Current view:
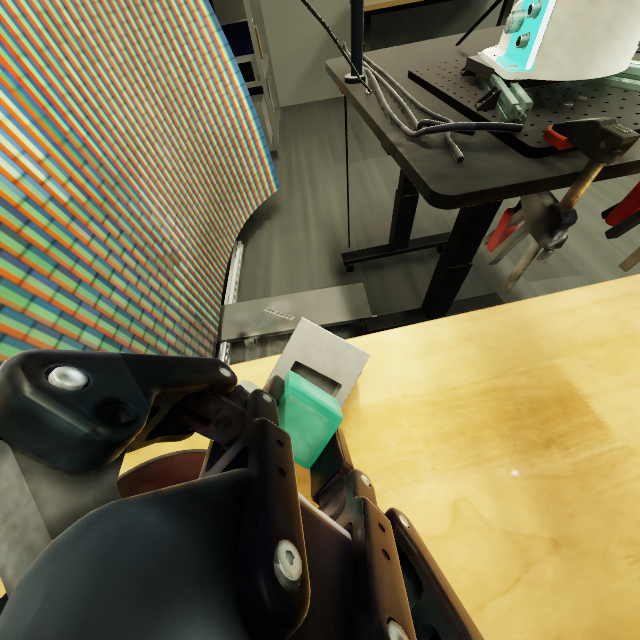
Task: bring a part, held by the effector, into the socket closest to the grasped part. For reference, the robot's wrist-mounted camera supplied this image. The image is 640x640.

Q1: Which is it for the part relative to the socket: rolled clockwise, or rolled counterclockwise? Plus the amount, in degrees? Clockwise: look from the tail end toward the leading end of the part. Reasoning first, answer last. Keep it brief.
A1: Across its leading end, its midline runs from [274, 391] to [322, 422]
Matched to the socket, that would run from [272, 393] to [324, 420]
So it's rolled about 6° clockwise
Answer: 6° clockwise

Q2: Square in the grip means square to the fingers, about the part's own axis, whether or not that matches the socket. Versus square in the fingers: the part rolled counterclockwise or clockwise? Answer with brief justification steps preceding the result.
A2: Across its leading end, its midline runs from [274, 391] to [322, 422]
Square in the fingers, that would run from [276, 388] to [320, 425]
So it's rolled about 8° counterclockwise
Answer: Counterclockwise

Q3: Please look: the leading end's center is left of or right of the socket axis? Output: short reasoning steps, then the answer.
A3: Leading end at [298, 407], socket at [307, 394]
Gap along the axis ≈ 32.2 mm
Pushed straight in, it lands at [301, 391]
Its miss has a component of 6.0 px left
Scale that way ≈ 1.36 px/mm
Offset = 6.0 / 1.36 = 4.4 mm
Answer: Left

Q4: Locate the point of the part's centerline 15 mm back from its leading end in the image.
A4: [297, 418]

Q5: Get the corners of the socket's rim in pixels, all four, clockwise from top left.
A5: [295, 359], [342, 384], [318, 428], [271, 403]

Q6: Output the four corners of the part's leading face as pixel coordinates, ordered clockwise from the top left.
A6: [289, 368], [338, 400], [307, 445], [258, 414]

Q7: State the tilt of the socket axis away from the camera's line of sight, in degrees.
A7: 17

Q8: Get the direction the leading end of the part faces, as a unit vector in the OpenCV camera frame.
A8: [-0.05, -0.05, 1.00]

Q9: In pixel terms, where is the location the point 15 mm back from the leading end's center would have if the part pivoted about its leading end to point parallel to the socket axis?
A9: [297, 417]
